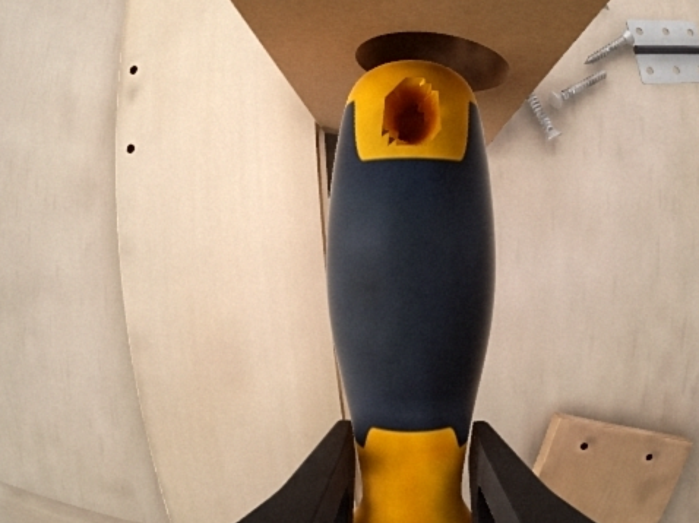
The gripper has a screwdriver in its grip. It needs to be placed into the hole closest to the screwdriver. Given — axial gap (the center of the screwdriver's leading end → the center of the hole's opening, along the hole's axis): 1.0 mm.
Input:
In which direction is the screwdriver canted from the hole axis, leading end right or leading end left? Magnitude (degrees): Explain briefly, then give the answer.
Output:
Leading end at (412, 68)
50 mm back along its center line: (410, 305)
If it were straight, that would be at (382, 303)
The difference has a component of 27.8 px right
At about 4.89 px/mm, that's 27.8 / 4.89 = 5.7 mm
Its tail end leans asin(5.7 / 50) = 7° that way, so its leading end points left
Final answer: left, 7 degrees
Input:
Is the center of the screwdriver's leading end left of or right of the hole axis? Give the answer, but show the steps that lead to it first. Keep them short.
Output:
Leading end at (412, 68), hole at (432, 66)
Gap along the axis ≈ 1.0 mm
Pushed straight in, it lands at (412, 64)
Its miss has a component of 19.7 px left
Scale that way ≈ 4.7 px/mm
Offset = 19.7 / 4.7 = 4.2 mm
Final answer: left
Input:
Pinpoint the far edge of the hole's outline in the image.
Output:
(427, 90)
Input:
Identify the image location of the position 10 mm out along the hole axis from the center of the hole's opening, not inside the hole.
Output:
(426, 109)
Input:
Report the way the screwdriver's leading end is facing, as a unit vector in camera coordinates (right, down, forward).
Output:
[0.00, -1.00, -0.03]
